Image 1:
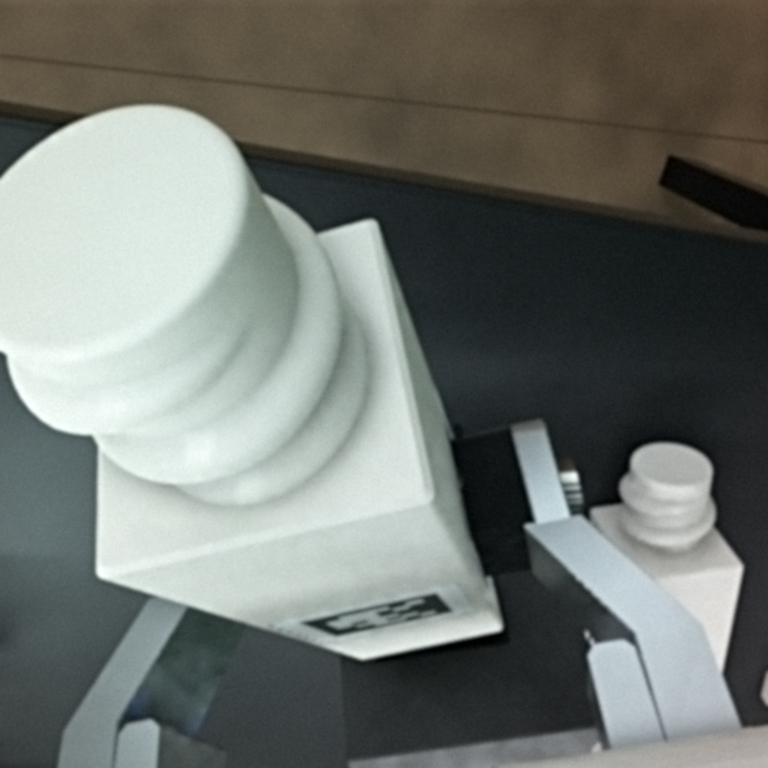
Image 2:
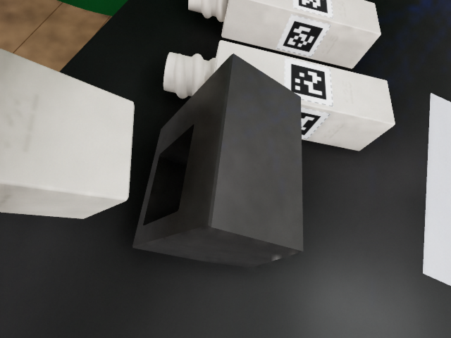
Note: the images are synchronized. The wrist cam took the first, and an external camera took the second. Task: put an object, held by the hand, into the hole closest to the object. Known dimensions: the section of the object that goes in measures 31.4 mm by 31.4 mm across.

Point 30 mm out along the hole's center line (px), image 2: (84, 149)
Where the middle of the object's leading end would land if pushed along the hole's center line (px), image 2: (170, 183)
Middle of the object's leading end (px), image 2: (108, 163)
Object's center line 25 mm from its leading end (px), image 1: (395, 547)
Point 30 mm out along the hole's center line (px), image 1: (431, 532)
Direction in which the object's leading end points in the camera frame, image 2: [0.70, 0.21, 0.69]
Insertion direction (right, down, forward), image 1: [0.05, 0.62, 0.79]
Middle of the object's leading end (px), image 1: (417, 571)
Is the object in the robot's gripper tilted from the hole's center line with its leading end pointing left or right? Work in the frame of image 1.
Right
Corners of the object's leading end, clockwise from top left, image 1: (340, 519), (470, 489), (503, 630), (360, 659)
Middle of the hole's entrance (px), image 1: (431, 585)
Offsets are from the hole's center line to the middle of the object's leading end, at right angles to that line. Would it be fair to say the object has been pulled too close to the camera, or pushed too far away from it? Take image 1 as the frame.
pulled
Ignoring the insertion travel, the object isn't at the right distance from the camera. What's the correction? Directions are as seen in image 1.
Move it farther from the camera.
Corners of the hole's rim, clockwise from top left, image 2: (159, 154), (194, 123), (178, 210), (142, 226)
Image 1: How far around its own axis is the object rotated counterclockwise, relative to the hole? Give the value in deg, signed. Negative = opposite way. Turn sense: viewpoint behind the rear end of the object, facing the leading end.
2
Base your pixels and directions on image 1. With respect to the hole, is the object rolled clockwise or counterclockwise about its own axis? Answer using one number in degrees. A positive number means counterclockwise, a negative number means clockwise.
2
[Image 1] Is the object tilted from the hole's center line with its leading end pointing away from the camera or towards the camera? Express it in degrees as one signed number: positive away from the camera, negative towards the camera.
13
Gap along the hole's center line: 22.1 mm
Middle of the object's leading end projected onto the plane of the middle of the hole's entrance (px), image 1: (418, 607)
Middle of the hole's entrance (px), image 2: (167, 177)
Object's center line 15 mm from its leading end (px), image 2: (57, 152)
